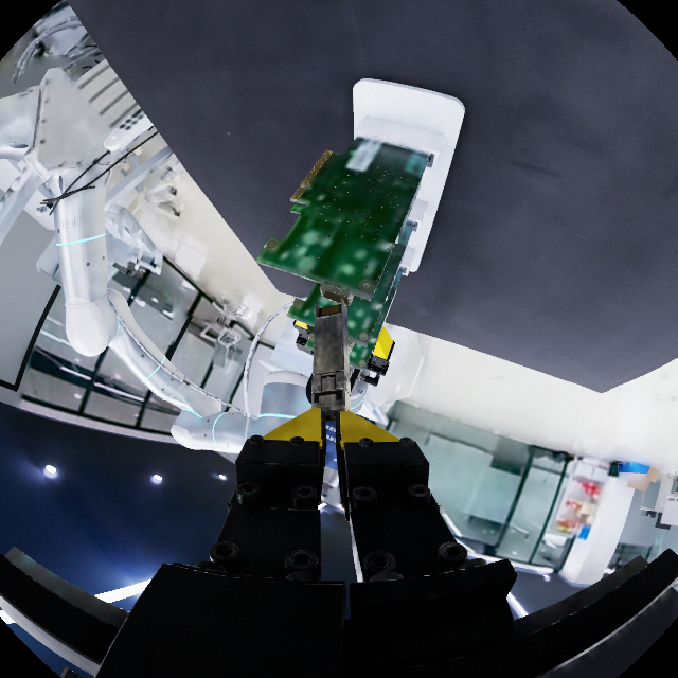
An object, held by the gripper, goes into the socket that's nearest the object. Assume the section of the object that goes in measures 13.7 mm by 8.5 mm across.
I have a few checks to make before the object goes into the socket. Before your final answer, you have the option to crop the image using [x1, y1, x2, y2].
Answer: [230, 270, 380, 420]
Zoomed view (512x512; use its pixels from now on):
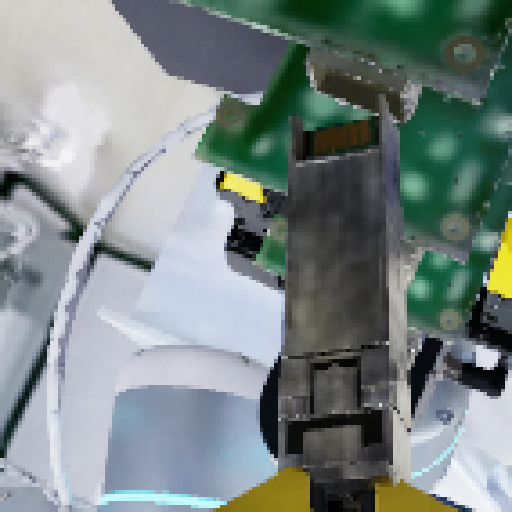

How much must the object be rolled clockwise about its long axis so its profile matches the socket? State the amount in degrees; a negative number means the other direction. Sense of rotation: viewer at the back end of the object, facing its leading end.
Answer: 15

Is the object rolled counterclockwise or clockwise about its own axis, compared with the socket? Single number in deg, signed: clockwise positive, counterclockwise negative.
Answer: -15

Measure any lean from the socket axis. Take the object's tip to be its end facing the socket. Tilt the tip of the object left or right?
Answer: Right

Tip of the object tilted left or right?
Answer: Left

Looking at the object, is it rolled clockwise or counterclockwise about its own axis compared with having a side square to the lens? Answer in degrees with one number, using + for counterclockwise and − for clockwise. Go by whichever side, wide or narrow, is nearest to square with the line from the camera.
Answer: 17

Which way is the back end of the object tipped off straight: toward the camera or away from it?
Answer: The back end is tipped toward the camera.

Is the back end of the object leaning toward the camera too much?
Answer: Yes

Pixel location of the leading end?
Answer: (345, 118)

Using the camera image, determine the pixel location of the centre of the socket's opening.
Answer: (357, 92)

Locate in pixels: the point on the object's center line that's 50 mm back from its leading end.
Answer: (345, 447)

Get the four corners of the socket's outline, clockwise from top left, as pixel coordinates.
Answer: (309, 60), (401, 93), (404, 122), (316, 91)

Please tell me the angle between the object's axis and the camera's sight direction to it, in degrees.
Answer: 48°

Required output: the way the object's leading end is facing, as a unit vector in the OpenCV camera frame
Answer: [-0.01, -0.81, 0.58]

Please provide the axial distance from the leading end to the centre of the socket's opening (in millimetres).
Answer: 4.3 mm

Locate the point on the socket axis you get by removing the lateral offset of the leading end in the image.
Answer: (345, 117)

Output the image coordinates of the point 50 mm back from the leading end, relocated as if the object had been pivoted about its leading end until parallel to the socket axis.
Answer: (195, 446)

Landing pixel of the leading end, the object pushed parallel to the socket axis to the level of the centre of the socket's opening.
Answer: (357, 93)

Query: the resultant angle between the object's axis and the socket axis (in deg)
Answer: 30°
